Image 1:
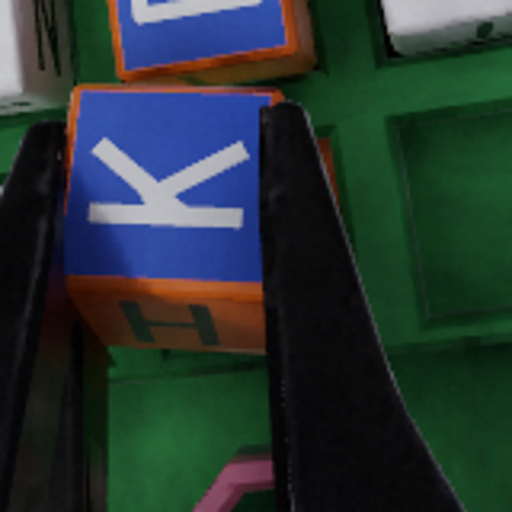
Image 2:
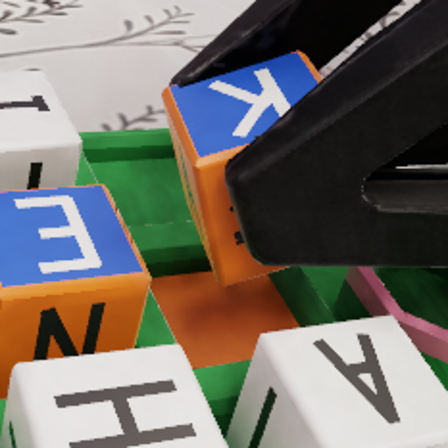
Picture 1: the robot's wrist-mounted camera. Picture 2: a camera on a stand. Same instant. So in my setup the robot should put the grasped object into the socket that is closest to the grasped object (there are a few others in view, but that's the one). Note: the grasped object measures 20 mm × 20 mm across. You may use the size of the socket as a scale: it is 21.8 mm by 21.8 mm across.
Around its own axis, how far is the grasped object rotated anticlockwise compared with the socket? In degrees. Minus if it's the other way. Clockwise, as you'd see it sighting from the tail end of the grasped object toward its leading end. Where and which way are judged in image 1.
-9

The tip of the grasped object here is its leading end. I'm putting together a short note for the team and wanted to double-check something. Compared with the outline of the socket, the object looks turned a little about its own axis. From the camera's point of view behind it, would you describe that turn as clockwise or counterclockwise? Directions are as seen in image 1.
Clockwise

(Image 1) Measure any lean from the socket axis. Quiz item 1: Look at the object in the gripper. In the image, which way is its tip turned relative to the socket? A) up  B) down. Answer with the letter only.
B

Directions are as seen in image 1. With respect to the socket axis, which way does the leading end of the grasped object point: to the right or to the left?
left

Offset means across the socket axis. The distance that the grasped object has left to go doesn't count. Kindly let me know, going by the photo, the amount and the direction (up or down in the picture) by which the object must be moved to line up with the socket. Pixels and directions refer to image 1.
Up, 0.6 mm

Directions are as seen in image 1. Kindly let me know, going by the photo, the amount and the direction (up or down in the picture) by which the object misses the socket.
Down, 0.6 mm

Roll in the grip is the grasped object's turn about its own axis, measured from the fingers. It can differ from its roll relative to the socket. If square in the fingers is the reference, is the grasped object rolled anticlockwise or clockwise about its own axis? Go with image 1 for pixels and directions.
clockwise
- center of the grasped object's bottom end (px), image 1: [190, 255]
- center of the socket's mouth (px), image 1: [249, 242]
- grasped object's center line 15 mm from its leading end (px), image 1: [173, 202]
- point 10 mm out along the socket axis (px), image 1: [235, 246]
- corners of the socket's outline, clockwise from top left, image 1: [138, 156], [334, 126], [367, 334], [165, 357]
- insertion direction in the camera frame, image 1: [0.22, 0.12, 0.97]
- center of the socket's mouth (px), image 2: [234, 296]
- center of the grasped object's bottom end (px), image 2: [273, 224]
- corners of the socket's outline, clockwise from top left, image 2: [133, 251], [271, 237], [340, 343], [190, 367]
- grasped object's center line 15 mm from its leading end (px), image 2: [257, 134]
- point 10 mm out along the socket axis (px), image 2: [250, 244]
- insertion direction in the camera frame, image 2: [-0.22, 0.82, 0.52]
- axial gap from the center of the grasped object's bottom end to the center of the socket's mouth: 16.5 mm
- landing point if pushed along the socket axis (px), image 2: [245, 313]
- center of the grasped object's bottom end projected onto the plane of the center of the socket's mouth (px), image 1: [218, 247]
